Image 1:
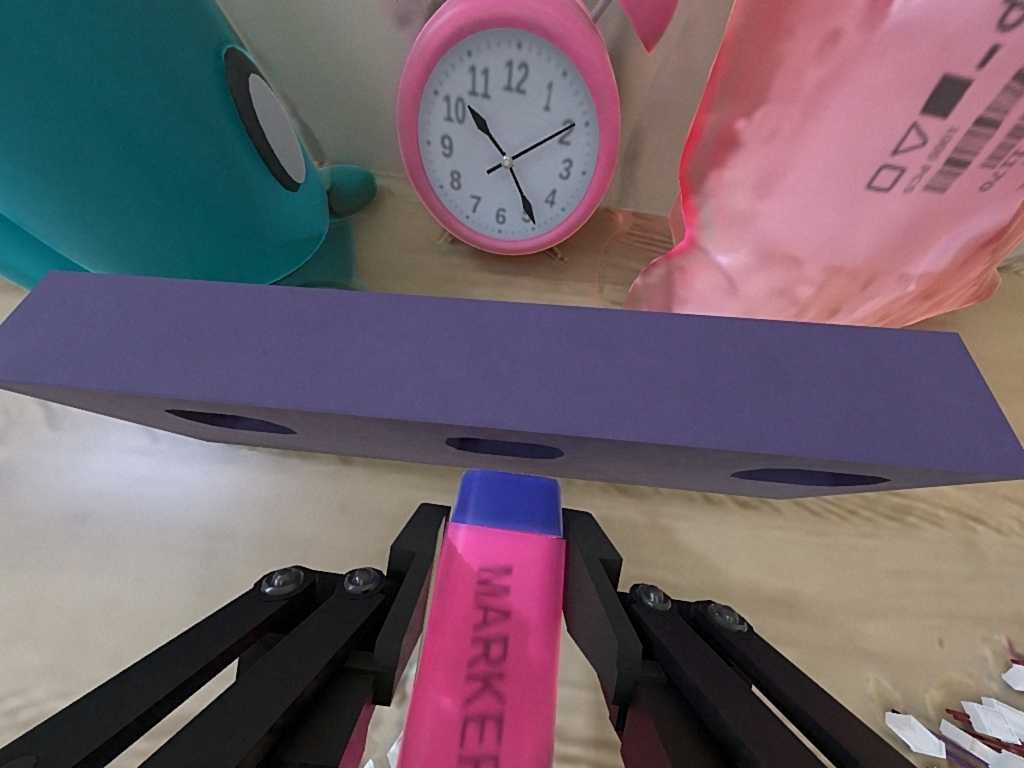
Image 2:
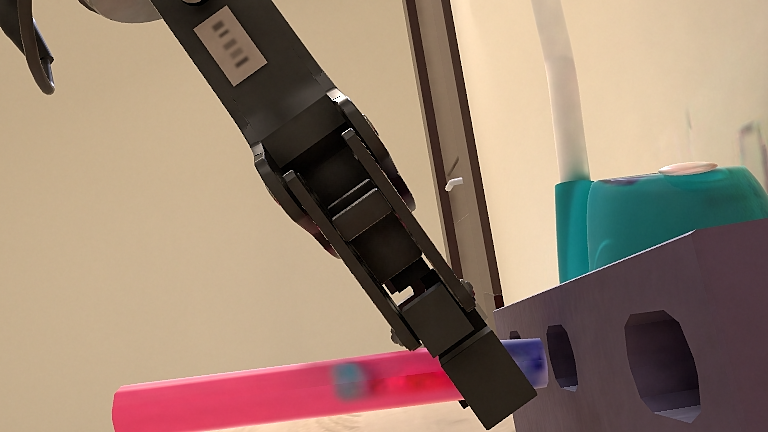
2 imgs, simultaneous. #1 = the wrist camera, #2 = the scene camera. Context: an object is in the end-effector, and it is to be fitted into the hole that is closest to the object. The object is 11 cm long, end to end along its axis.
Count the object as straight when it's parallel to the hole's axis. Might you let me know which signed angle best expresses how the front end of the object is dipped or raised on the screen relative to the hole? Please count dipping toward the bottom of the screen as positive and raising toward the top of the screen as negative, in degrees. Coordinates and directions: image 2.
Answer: +4°
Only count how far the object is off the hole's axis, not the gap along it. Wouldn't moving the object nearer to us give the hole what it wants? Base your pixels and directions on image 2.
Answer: No
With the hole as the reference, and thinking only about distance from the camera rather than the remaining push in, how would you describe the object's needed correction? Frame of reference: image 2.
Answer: Further from the camera
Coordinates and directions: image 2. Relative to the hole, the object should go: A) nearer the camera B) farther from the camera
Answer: B
